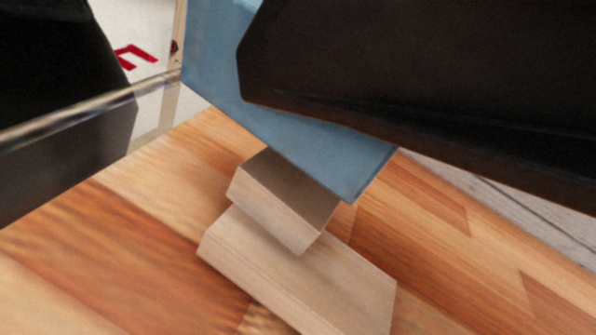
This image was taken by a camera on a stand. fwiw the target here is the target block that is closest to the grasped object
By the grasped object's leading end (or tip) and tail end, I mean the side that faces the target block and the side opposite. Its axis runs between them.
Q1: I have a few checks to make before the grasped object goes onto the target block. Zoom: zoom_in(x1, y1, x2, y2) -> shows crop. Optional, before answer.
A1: zoom_in(170, 55, 450, 335)
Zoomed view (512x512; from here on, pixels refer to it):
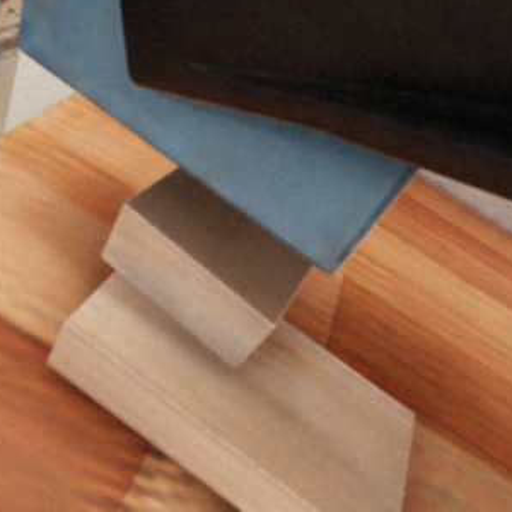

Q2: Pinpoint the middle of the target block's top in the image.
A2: [242, 218]

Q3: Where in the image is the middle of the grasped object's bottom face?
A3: [210, 126]

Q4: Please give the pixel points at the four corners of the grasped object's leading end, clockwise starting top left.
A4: [14, 49], [130, 23], [385, 196], [330, 281]

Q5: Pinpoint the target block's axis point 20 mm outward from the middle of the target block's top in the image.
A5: [301, 130]

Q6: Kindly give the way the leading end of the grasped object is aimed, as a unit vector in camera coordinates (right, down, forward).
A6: [-0.35, 0.69, 0.63]

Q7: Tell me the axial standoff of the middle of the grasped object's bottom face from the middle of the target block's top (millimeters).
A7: 8.7 mm

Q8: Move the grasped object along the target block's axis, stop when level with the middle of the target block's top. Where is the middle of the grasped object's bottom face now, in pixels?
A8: [191, 163]

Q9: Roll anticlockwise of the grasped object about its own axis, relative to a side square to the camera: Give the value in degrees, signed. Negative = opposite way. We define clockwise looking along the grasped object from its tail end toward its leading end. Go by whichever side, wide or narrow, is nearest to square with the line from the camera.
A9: -22

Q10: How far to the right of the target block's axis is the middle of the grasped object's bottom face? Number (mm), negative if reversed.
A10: -12.6

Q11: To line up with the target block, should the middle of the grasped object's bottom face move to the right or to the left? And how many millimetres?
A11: Right, 12.6 mm

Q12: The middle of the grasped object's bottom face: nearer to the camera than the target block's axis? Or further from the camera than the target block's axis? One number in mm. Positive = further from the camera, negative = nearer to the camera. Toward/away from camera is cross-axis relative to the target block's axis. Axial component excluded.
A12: +6.1

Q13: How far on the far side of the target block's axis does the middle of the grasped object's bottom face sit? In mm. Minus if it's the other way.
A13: +6.1

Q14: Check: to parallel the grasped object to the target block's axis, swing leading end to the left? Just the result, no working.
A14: Yes

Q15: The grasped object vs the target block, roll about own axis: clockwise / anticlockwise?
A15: Clockwise

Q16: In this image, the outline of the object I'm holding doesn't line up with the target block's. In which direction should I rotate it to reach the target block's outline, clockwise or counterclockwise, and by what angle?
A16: Counterclockwise, 2°.

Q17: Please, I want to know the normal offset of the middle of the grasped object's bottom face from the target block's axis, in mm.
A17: 14.0 mm
